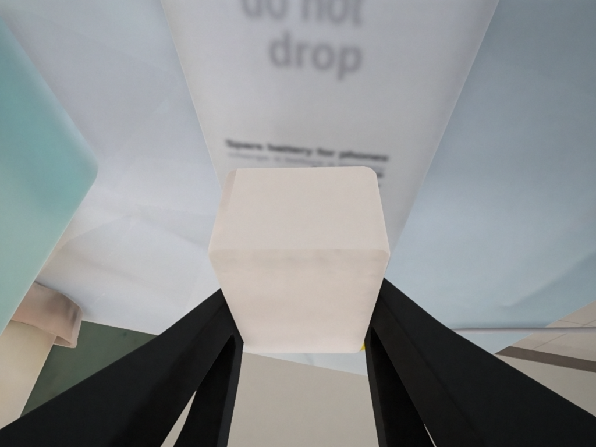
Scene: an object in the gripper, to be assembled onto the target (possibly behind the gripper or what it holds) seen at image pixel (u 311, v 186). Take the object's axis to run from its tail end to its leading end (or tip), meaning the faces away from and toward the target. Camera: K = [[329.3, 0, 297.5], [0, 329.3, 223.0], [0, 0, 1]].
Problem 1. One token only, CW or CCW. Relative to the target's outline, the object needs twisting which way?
CW

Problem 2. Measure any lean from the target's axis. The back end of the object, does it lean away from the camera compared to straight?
No

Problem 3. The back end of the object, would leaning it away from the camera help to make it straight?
Yes

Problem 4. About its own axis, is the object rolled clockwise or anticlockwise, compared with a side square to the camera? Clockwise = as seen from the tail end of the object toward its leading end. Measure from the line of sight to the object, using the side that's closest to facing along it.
Anticlockwise

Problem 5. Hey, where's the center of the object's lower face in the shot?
(301, 238)

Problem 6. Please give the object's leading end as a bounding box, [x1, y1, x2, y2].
[219, 162, 377, 285]

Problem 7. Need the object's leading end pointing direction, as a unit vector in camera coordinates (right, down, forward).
[0.03, -0.77, 0.63]

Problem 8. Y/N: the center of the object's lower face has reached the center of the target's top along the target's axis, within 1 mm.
No

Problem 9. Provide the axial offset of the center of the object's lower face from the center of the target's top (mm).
20.0

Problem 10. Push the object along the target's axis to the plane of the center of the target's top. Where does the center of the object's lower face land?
(312, 186)
